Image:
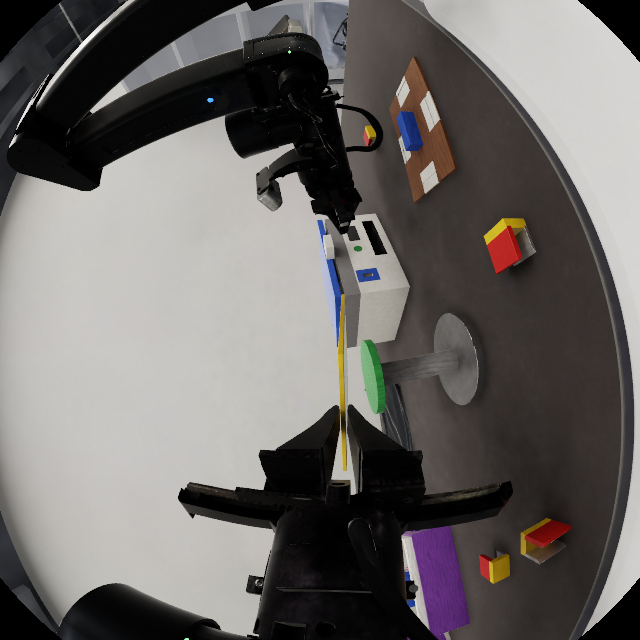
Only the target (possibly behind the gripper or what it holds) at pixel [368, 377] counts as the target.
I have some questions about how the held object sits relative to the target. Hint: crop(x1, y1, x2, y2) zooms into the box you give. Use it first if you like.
crop(250, 230, 530, 510)
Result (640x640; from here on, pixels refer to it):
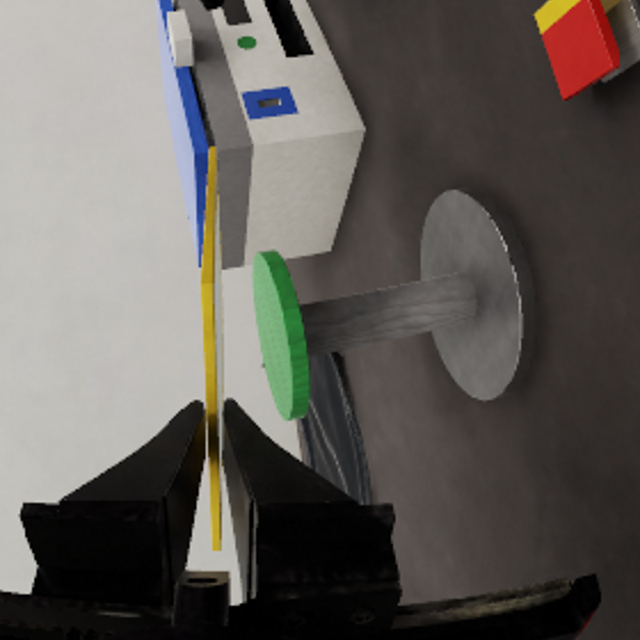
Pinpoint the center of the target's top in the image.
[270, 336]
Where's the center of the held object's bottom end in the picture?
[220, 323]
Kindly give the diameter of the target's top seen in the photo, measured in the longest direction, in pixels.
170 px
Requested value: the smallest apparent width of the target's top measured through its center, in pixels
28 px
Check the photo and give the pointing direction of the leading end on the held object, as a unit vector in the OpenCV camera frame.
[0.99, -0.04, -0.11]
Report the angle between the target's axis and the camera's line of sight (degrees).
81°
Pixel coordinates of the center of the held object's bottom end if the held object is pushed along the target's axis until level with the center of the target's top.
[273, 313]
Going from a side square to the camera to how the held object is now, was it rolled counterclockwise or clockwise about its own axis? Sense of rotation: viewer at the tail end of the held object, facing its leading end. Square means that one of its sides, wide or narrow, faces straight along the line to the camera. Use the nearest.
Clockwise
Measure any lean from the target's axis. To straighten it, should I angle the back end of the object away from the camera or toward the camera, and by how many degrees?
Toward the camera, 6 degrees
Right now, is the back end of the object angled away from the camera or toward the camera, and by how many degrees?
Away from the camera, 6 degrees
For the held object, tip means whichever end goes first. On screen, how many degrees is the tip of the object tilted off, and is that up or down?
8°, down
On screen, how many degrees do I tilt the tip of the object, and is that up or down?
8°, up
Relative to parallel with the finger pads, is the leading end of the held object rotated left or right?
Right
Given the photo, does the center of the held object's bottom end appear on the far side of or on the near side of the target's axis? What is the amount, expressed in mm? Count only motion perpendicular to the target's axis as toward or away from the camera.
Hard to tell from this view: probably between 32 mm to the near side and 7 mm to the near side. I'd look again from closer, or from another side.
